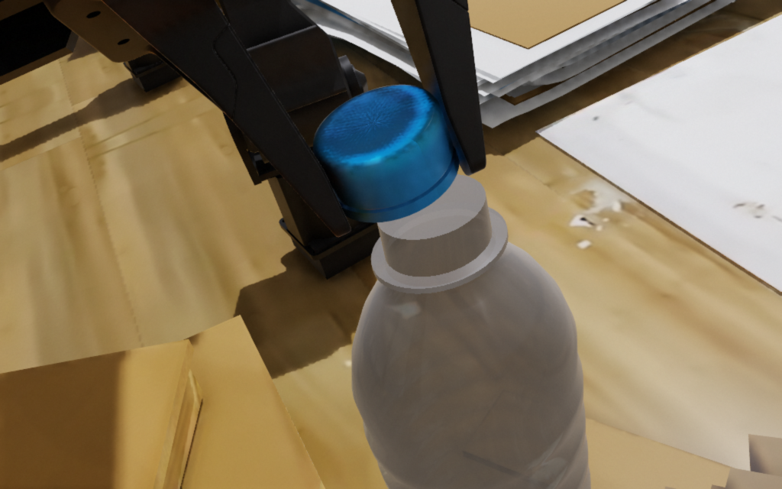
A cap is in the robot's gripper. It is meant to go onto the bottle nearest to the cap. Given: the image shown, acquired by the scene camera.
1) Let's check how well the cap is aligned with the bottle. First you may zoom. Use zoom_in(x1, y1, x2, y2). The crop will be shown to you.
zoom_in(250, 40, 540, 330)
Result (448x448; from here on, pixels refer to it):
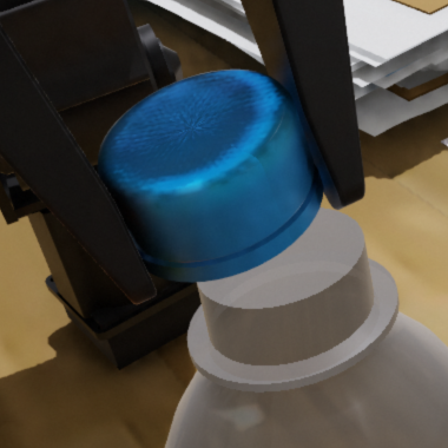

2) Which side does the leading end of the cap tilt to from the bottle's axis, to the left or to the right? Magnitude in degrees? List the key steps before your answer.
Leading end at [224, 210]
10 mm back along its center line: [203, 161]
If it were straight, that would be at [207, 155]
The difference has a component of 5.0 px to the left
At about 6.62 px/mm, that's 5.0 / 6.62 = 0.8 mm
Its top leans asin(0.8 / 10) = 5° that way, so its leading end points to the right
Answer: 5 degrees right

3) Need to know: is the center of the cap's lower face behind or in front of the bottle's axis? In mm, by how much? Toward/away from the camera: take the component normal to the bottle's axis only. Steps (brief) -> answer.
Leading end at [224, 210], bottle at [278, 255]
Gap along the axis ≈ 4.1 mm
Pushed straight on, it lands at [230, 232]
Its miss has a component of 35.4 px away from the viewer
Scale that way ≈ 3.42 px/mm
Offset = 35.4 / 3.42 = 10.4 mm
Answer: 10.4 mm behind

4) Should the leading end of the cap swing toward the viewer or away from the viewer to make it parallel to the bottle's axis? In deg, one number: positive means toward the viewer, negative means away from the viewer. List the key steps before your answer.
If it were straight, the cap would be seen about 60° from end-on
It's seen about 54° from end-on
Its top leans 60 - 54 = 6° toward the viewer, so its leading end points away from the viewer
Answer: 6
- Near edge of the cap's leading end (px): [242, 273]
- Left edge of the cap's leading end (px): [128, 245]
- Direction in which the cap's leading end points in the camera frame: [0.31, 0.69, 0.65]
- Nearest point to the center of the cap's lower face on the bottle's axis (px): [272, 232]
